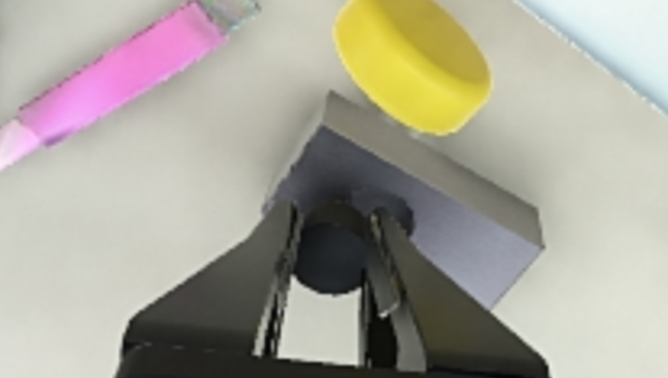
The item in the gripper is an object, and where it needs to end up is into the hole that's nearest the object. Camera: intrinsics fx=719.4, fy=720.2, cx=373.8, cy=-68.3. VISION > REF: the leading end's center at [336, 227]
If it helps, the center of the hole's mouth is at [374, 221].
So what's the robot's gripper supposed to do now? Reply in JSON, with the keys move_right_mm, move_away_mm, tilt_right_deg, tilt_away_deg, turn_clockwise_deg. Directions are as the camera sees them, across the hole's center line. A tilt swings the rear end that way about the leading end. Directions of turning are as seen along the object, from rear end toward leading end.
{"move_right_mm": 9.9, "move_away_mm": -1.8, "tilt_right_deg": 1, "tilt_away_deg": 0, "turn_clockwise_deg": 0}

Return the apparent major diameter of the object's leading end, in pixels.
70

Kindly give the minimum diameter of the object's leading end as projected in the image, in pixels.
57

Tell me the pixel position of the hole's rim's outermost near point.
[380, 188]

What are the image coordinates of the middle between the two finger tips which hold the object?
[331, 231]

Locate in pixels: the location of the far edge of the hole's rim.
[368, 254]

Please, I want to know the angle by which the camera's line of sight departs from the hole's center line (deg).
40

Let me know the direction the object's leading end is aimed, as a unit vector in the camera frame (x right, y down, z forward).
[0.10, -0.30, 0.95]

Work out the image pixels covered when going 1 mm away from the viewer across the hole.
3.0

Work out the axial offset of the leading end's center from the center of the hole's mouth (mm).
2.8

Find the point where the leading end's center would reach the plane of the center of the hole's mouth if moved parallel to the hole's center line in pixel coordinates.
[337, 220]

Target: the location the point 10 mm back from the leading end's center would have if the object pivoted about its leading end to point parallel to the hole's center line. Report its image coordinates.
[331, 255]
